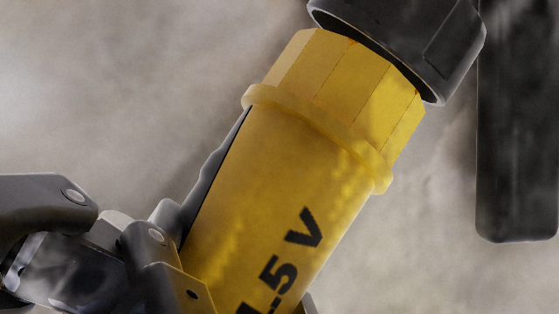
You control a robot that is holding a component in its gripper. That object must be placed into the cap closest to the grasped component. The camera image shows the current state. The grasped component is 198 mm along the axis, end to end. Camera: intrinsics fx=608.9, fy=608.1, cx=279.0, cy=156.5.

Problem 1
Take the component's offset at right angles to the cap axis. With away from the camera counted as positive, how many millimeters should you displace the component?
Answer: 4 mm
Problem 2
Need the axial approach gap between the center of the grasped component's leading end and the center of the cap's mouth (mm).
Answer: 8
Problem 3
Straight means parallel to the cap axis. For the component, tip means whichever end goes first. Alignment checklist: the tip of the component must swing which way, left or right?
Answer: right
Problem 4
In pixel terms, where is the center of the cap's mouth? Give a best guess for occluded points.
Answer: (373, 57)
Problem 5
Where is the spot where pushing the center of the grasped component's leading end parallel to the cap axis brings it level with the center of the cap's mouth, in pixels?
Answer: (373, 55)
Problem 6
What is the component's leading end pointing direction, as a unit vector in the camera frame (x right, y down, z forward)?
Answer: [0.55, -0.82, 0.19]
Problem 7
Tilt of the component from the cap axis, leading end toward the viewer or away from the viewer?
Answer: Away
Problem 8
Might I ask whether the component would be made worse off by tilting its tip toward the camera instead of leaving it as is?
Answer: No
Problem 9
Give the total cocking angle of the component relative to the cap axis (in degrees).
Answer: 15.1
